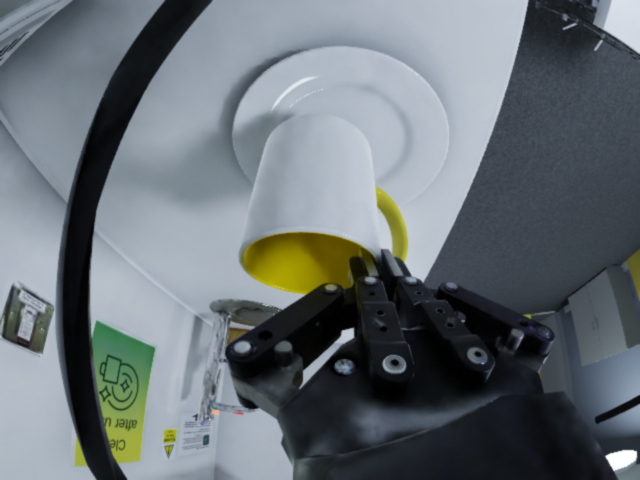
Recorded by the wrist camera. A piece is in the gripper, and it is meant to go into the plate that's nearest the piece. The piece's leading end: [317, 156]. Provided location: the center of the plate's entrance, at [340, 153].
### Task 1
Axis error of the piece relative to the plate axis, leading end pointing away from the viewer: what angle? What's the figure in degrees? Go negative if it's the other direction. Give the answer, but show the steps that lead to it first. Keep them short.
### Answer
If it were straight, the piece would be seen about 40° from end-on
It's seen about 41° from end-on
Its tail end leans 41 - 40 = 1° away from the viewer, so its leading end points toward the viewer
So: -1
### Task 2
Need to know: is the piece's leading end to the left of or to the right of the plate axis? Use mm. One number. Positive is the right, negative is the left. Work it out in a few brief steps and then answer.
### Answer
Leading end at [317, 156], plate at [340, 153]
Gap along the axis ≈ 21.0 mm
Pushed straight in, it lands at [319, 140]
Its miss has a component of 22.3 px to the left
Scale that way ≈ 1.19 px/mm
Offset = 22.3 / 1.19 = 18.7 mm
So: -18.7
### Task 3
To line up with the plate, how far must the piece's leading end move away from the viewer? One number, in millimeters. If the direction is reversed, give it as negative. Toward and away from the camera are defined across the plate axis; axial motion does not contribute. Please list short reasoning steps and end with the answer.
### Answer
Leading end at [317, 156], plate at [340, 153]
Gap along the axis ≈ 21.0 mm
Pushed straight in, it lands at [319, 140]
Its miss has a component of 11.7 px toward the viewer
Scale that way ≈ 0.92 px/mm
Offset = 11.7 / 0.92 = 12.7 mm
So: 12.7
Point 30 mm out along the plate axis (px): [340, 177]
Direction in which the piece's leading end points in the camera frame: [0.05, -0.85, 0.53]
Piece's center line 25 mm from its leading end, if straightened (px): [315, 179]
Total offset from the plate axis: 22.5 mm
